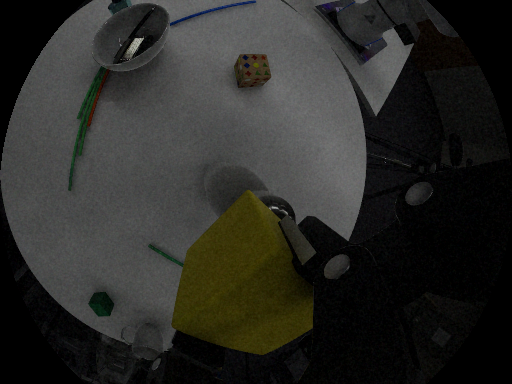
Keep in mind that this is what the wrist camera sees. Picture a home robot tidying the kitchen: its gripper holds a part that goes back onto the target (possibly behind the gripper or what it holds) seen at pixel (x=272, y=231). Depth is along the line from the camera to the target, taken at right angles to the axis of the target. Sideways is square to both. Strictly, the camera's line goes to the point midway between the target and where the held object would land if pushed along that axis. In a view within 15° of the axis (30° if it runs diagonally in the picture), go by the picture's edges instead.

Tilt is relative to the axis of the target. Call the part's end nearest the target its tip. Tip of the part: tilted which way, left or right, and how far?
9° to the right
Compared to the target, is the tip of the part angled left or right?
Right.
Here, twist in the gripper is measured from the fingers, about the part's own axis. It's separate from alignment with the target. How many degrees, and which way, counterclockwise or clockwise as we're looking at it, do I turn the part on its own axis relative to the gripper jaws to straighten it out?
2 degrees clockwise
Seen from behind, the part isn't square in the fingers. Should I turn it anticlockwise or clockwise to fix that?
clockwise
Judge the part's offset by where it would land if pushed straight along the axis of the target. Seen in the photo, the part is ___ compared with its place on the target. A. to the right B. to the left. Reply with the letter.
B
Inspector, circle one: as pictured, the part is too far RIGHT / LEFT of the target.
Left
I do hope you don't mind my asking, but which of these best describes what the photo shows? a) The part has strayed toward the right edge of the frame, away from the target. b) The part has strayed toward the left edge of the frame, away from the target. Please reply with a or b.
b
